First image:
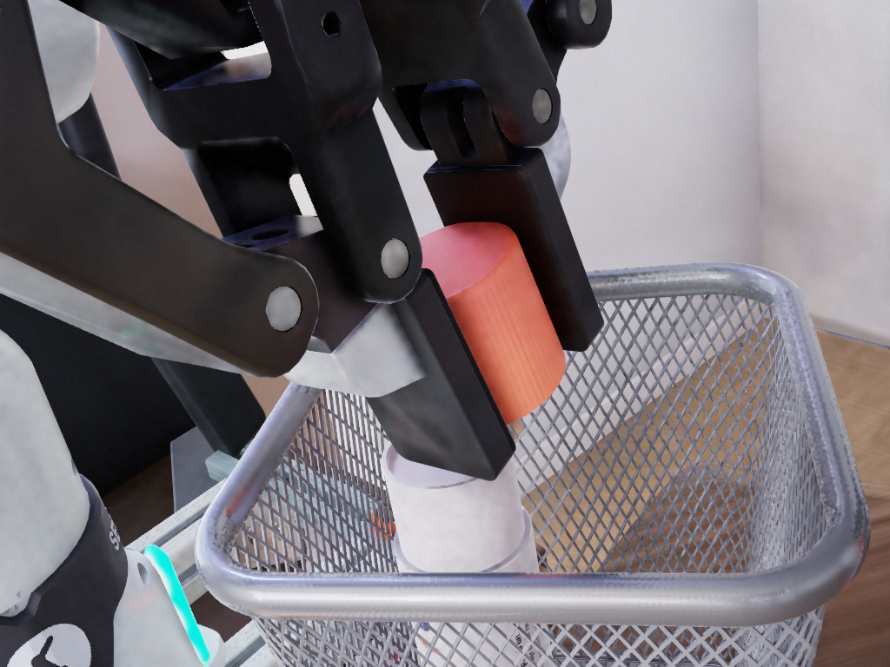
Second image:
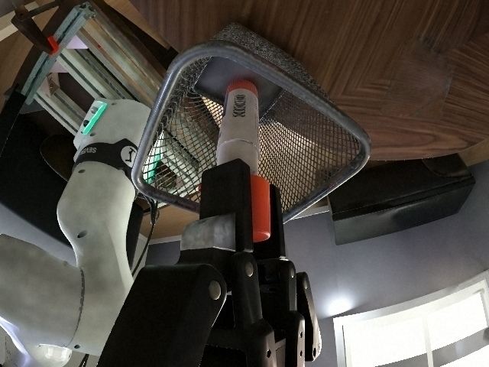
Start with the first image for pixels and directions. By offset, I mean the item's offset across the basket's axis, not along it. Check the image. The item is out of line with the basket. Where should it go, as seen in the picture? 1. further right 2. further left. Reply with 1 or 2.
1

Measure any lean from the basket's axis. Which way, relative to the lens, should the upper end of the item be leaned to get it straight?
Away from the lens

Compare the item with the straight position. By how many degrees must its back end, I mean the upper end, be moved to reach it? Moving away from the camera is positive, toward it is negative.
+4°

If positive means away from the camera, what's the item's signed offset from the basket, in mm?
-1.6 mm

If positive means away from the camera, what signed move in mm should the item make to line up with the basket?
+1.6 mm

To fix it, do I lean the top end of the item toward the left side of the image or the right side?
Right side

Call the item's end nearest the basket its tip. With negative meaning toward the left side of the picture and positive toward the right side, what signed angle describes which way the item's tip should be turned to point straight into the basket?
-12°

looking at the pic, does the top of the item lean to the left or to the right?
left
